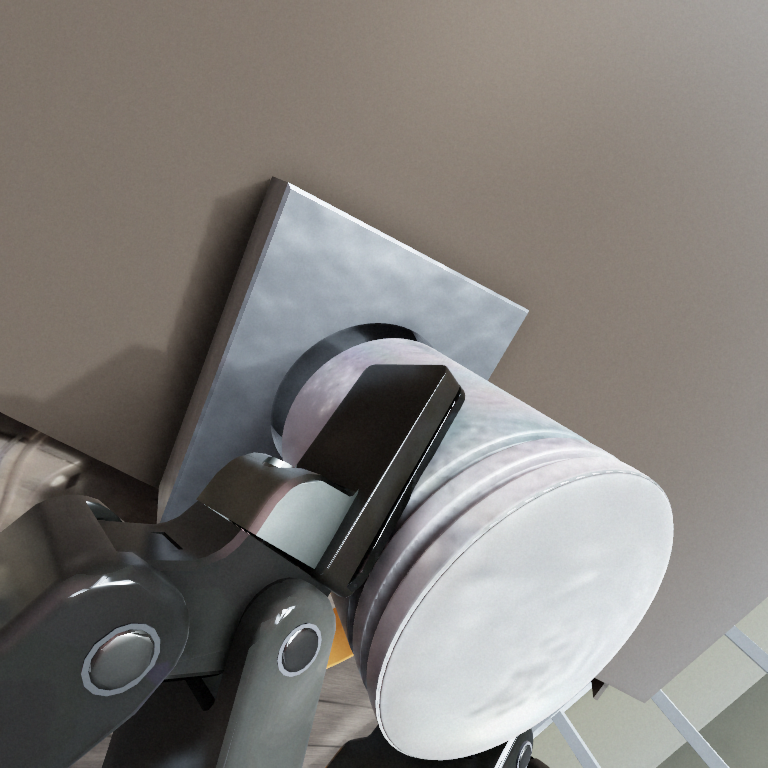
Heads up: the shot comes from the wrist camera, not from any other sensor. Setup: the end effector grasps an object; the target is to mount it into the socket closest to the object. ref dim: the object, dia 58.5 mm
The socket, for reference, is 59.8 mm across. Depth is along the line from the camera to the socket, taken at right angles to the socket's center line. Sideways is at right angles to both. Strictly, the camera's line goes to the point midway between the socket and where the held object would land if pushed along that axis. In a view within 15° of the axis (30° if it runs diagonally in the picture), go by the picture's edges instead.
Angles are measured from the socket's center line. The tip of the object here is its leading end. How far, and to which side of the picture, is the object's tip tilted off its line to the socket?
3° to the left
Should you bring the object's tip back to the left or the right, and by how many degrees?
The right, 3°
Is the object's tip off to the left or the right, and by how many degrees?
The left, 3°
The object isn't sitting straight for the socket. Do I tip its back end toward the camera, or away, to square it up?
Away
